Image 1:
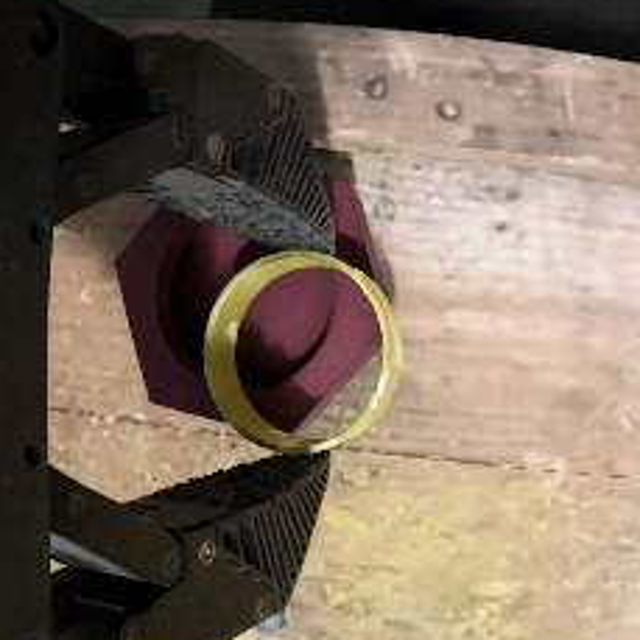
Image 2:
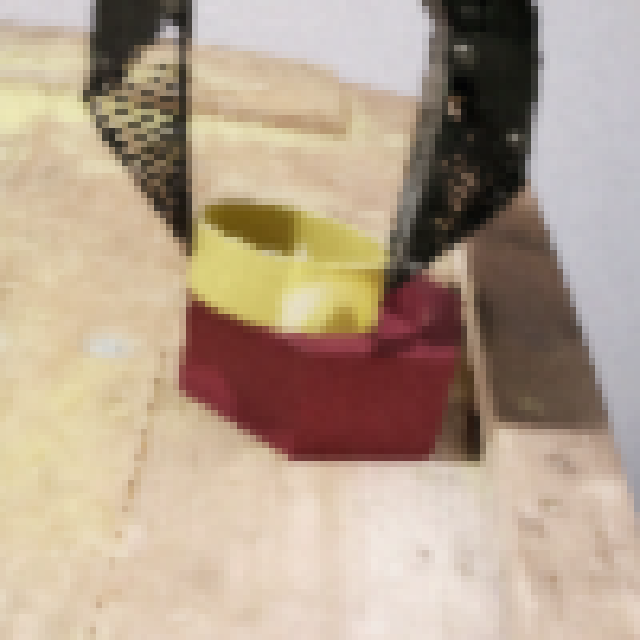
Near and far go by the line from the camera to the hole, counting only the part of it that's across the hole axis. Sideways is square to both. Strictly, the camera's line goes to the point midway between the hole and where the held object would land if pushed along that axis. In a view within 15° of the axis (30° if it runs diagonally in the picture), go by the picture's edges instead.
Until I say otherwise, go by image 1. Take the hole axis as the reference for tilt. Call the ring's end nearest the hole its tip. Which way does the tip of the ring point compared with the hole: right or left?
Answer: Right
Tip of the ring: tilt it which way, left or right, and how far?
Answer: 4° to the left
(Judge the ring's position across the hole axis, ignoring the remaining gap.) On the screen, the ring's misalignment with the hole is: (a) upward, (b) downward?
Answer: (b) downward
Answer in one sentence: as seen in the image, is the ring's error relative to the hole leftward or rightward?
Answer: Its error is rightward.
